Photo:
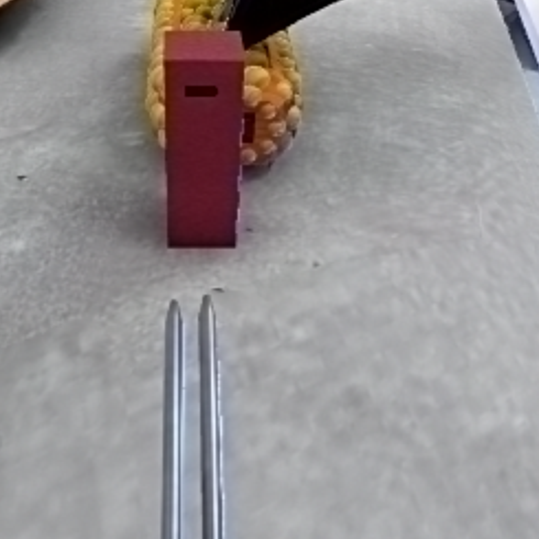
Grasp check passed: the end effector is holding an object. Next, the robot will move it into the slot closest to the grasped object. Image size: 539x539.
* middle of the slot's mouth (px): (200, 91)
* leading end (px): (190, 299)
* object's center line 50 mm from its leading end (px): (192, 457)
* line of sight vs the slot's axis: 26 deg
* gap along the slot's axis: 118.0 mm
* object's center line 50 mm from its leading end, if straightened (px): (192, 461)
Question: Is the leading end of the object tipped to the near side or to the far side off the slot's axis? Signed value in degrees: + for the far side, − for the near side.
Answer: 1
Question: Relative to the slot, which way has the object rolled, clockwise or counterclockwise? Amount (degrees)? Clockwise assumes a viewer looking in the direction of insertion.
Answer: counterclockwise, 12 deg
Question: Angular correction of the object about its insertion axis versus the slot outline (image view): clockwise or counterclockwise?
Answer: clockwise
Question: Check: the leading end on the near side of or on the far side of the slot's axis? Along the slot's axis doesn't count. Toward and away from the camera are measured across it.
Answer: near side
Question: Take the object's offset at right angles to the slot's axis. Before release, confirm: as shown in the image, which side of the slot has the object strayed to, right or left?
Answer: Left
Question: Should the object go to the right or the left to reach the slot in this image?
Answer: The right
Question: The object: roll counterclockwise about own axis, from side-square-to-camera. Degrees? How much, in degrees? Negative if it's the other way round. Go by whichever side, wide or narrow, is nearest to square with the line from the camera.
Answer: 11
